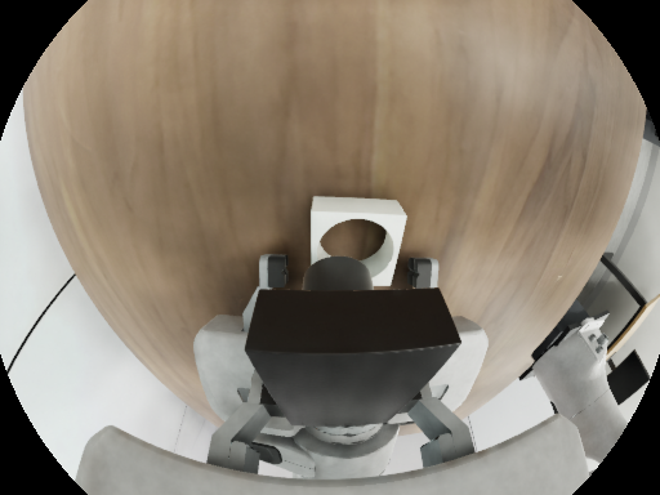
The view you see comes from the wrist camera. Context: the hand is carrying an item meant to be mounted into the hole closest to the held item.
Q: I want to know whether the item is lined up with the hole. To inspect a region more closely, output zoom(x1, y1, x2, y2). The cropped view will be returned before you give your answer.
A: zoom(160, 140, 450, 430)
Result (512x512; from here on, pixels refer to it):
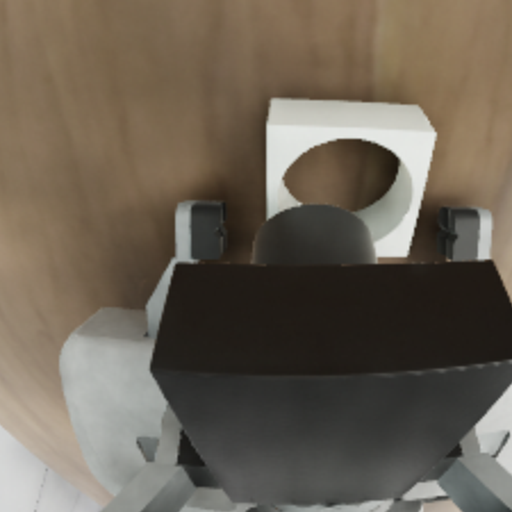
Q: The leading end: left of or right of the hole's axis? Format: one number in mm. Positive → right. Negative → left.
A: -11.2
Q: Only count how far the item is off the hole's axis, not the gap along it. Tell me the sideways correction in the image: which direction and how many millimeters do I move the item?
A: Right, 11.2 mm
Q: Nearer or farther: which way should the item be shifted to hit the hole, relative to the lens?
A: Nearer
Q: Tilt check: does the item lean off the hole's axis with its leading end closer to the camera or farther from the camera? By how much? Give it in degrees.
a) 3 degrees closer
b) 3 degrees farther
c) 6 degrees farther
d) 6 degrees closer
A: a
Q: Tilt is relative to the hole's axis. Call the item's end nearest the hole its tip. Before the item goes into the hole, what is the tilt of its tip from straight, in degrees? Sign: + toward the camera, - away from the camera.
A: +3°
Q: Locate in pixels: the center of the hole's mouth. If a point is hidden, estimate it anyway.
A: [346, 199]
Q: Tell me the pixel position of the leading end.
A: [313, 249]
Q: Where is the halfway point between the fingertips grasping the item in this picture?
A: [317, 413]
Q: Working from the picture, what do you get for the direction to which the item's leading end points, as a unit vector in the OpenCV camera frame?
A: [-0.01, -0.60, 0.80]
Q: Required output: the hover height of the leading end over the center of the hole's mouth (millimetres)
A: 9.6 mm
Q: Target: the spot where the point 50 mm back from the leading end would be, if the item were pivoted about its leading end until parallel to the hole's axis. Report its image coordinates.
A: [320, 402]
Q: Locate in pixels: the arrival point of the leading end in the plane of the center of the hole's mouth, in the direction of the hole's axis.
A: [312, 229]
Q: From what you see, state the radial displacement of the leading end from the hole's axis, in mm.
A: 15.2 mm
